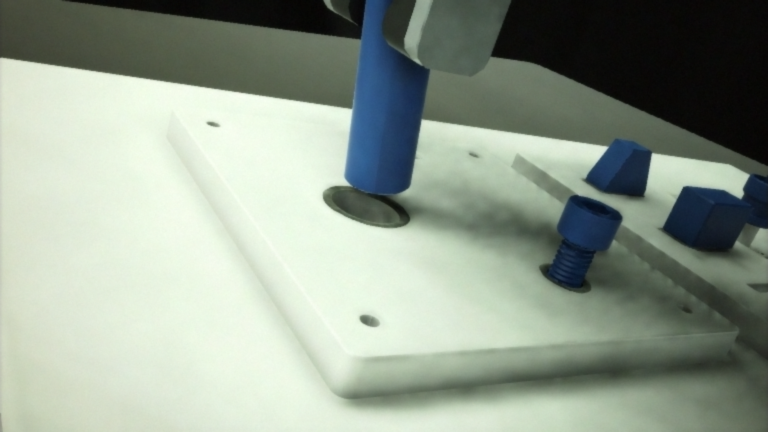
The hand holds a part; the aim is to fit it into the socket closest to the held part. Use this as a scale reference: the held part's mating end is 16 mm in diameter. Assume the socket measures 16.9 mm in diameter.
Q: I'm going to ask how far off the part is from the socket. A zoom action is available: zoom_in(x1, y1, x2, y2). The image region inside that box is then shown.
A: zoom_in(230, 20, 480, 270)
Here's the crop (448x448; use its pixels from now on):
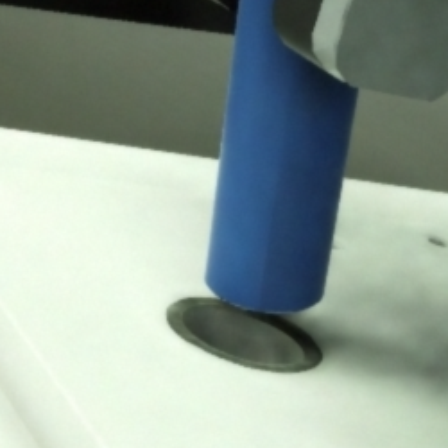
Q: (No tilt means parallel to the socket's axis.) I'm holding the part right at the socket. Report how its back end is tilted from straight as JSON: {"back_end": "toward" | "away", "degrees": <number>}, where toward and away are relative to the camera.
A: {"back_end": "toward", "degrees": 6}
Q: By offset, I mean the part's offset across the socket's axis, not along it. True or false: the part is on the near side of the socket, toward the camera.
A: False
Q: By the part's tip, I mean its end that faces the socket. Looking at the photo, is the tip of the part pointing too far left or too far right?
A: It's pointing too far right.
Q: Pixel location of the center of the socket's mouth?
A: (244, 333)
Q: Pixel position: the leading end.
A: (263, 287)
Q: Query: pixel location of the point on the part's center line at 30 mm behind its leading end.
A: (295, 67)
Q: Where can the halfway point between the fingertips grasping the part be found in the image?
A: (289, 46)
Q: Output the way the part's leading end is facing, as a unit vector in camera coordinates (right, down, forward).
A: [-0.13, 0.88, 0.46]
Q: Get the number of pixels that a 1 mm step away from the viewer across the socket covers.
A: 2.8
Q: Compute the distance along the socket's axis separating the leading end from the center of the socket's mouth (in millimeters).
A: 5.7 mm
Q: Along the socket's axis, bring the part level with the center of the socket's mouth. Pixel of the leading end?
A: (251, 326)
